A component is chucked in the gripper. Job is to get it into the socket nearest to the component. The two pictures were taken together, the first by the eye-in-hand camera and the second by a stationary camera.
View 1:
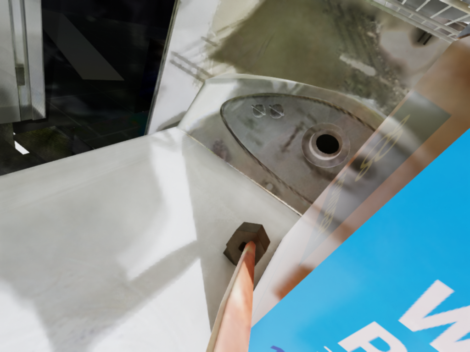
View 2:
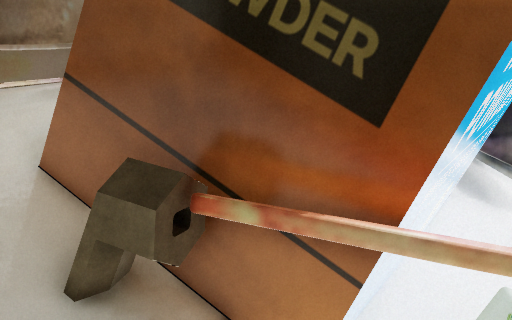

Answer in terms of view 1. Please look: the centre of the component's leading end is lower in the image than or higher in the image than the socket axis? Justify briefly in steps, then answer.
Leading end at [250, 244], socket at [245, 248]
Gap along the axis ≈ 2.3 mm
Pushed straight in, it lands at [251, 243]
Its miss has a component of 5.8 px up in the image
Scale that way ≈ 1.14 px/mm
Offset = 5.8 / 1.14 = 5.1 mm
Answer: higher

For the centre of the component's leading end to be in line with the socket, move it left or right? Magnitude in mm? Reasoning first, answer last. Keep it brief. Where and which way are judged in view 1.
Leading end at [250, 244], socket at [245, 248]
Gap along the axis ≈ 2.3 mm
Pushed straight in, it lands at [251, 243]
Its miss has a component of 6.5 px right
Scale that way ≈ 1.15 px/mm
Offset = 6.5 / 1.15 = 5.7 mm
Answer: 5.7 mm left

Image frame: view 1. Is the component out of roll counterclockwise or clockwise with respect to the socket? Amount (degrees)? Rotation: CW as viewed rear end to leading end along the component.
15° clockwise

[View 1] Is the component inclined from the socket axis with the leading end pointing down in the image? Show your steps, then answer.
Leading end at [250, 244]
50 mm back along its center line: [243, 277]
If it were straight, that would be at [232, 272]
The difference has a component of 3.7 px down in the image
At about 1.5 px/mm, that's 3.7 / 1.5 = 2.5 mm
Its rear end leans asin(2.5 / 50) = 3° that way, so its leading end points up in the image
Answer: no

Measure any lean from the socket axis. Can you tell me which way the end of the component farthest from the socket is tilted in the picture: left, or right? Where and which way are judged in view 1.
Right
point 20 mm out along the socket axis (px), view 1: [238, 258]
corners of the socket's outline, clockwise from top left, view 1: [242, 240], [253, 248], [247, 256], [237, 248]
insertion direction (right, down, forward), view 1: [0.30, -0.09, 0.95]
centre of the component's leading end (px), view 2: [191, 201]
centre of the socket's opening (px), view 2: [181, 221]
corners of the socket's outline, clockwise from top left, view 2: [173, 214], [191, 205], [190, 228], [172, 238]
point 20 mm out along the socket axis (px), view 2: [231, 237]
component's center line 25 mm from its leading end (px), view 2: [260, 214]
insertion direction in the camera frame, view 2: [-0.87, -0.22, 0.44]
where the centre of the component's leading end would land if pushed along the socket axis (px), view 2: [186, 200]

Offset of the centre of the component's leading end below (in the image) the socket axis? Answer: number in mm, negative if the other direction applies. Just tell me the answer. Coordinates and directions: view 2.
-7.4

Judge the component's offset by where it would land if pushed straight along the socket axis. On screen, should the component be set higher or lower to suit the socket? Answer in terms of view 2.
lower
